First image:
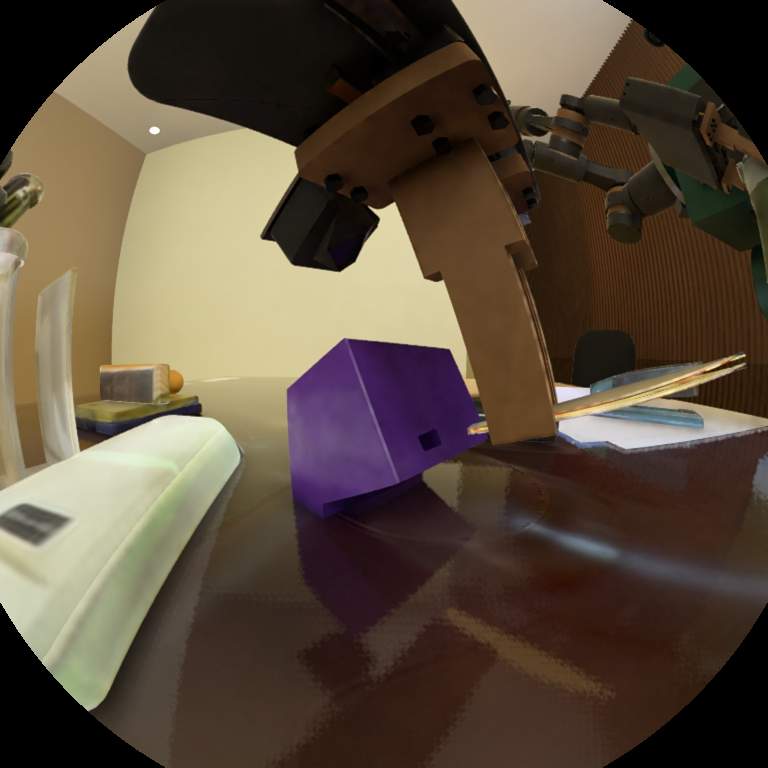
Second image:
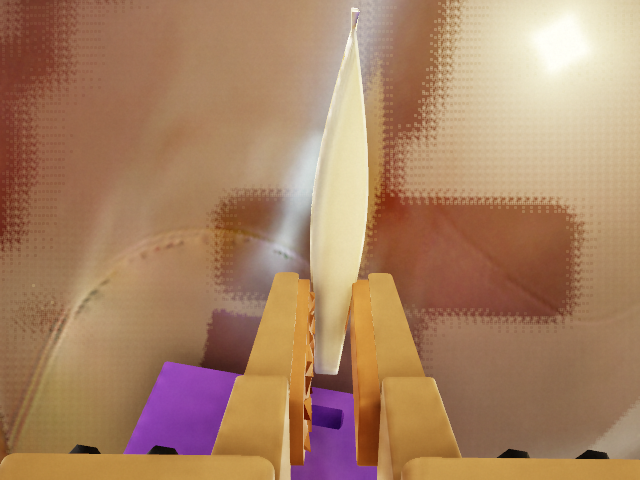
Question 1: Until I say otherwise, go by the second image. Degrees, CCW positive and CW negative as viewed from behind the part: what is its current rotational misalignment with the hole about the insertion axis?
9°
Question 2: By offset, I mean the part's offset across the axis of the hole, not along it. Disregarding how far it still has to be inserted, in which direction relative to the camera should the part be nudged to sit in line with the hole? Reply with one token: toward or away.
toward
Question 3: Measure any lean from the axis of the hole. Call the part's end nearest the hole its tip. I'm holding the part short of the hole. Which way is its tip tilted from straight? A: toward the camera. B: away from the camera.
A
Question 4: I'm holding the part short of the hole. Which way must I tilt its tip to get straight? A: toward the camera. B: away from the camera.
B
